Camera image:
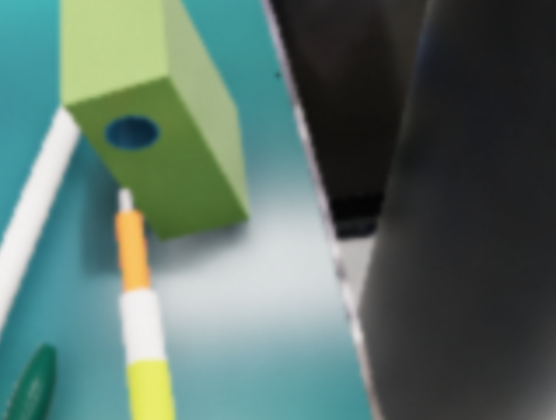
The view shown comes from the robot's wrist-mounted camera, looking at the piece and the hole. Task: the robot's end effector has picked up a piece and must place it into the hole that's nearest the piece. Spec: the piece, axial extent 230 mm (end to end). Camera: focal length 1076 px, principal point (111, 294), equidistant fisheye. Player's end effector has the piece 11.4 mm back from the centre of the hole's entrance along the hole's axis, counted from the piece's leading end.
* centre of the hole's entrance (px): (132, 133)
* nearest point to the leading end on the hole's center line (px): (134, 177)
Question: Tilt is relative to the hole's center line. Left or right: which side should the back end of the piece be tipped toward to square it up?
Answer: Left
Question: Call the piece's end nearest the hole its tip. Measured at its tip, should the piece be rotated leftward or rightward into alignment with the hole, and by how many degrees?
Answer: Rightward, 3.8°
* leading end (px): (124, 192)
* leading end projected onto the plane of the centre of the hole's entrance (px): (122, 148)
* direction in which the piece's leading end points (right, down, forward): [-0.10, -0.87, 0.48]
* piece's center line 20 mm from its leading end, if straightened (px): (128, 275)
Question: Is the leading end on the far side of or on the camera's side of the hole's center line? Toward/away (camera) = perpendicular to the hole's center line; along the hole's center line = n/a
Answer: far side
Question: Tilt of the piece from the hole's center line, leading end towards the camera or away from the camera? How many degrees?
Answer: towards, 0.3°
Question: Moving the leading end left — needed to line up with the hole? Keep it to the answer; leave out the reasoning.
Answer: no
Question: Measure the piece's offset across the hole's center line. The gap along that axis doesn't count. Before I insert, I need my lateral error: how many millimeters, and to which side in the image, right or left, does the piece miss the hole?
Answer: 2 mm, left
